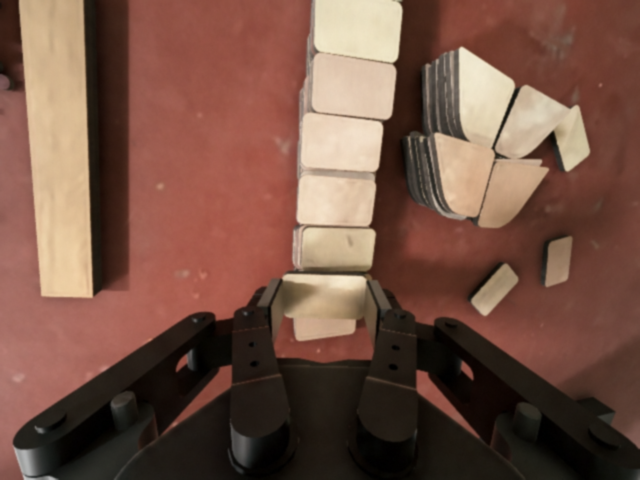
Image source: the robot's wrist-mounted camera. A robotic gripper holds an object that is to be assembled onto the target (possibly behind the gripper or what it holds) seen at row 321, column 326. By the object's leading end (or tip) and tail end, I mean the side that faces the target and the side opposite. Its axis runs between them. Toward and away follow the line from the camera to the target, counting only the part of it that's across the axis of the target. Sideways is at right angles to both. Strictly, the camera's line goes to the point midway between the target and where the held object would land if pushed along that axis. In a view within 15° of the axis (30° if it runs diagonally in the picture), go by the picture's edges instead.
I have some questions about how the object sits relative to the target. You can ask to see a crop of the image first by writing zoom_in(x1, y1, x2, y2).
zoom_in(200, 200, 460, 460)
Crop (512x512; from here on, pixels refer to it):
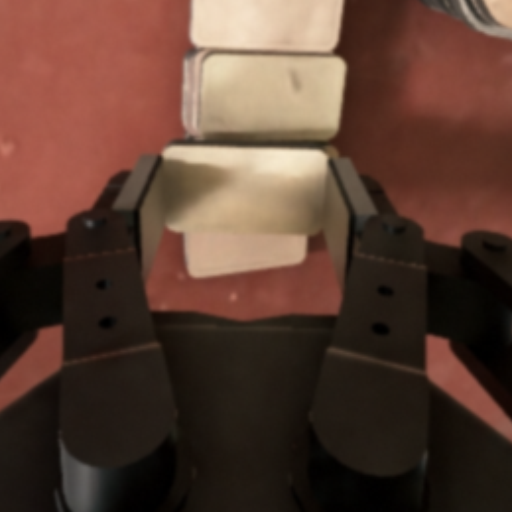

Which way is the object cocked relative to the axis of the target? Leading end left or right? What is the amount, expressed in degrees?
right, 15.7°

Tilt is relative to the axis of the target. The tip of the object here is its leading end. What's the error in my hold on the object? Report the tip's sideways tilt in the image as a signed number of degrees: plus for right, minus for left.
15.7°

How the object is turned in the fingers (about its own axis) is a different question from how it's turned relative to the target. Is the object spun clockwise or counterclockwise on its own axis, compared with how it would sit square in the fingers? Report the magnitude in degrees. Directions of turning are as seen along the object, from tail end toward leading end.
clockwise, 0.5°

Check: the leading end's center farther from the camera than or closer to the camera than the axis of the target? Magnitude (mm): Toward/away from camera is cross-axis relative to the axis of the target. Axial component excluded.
closer, 41.7 mm

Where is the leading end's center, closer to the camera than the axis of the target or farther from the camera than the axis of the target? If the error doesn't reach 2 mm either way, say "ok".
closer
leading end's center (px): (244, 183)
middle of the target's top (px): (249, 238)
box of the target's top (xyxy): [187, 197, 309, 280]
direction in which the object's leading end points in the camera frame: [0.02, -0.33, 0.95]
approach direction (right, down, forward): [-0.24, -0.25, 0.94]
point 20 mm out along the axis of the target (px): (264, 269)
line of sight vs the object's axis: 30.3°
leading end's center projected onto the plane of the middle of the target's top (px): (219, 142)
